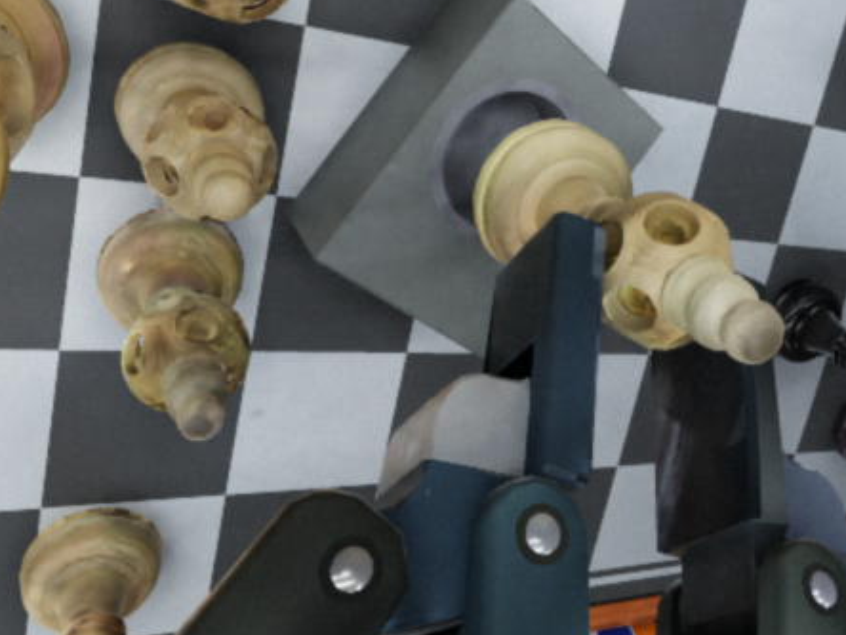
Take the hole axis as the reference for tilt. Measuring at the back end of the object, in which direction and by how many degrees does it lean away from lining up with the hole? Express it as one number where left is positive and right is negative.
+3°
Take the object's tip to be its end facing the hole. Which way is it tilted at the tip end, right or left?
right
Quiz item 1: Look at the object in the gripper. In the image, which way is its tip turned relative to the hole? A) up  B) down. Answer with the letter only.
B
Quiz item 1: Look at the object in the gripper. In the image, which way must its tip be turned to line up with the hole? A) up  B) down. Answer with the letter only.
A
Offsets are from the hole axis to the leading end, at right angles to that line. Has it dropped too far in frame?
No
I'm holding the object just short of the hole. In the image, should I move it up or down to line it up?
down
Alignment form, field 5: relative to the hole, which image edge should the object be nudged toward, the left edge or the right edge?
Right edge
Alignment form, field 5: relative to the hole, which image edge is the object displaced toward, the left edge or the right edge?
Left edge
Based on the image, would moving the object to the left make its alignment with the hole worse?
Yes
